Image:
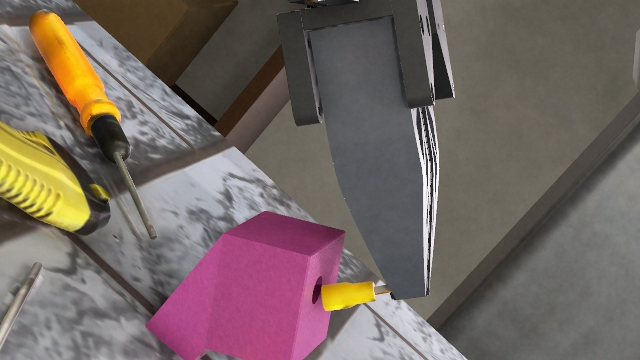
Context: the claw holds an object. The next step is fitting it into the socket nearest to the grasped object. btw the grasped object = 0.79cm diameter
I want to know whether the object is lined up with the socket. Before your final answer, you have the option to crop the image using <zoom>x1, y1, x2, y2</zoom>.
<zoom>290, 240, 410, 360</zoom>
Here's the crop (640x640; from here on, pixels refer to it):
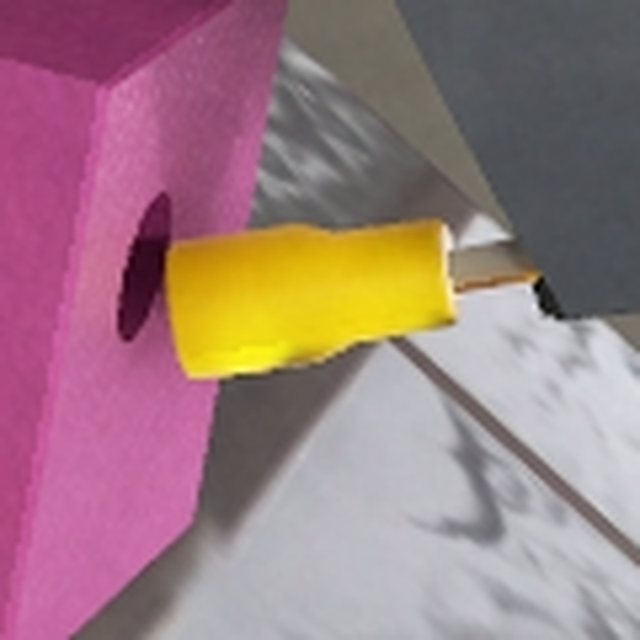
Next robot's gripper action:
Swing the object's back end 23 degrees down in the image and 3 degrees towards the camera, pivoting on its leading end. Move the object 2 mm up in the image. Then slide it straight in.
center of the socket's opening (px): (144, 267)
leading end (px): (180, 311)
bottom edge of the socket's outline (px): (124, 343)
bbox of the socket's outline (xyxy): [117, 192, 171, 342]
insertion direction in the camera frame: [-0.94, -0.23, 0.26]
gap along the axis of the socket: 3 mm
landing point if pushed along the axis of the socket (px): (136, 299)
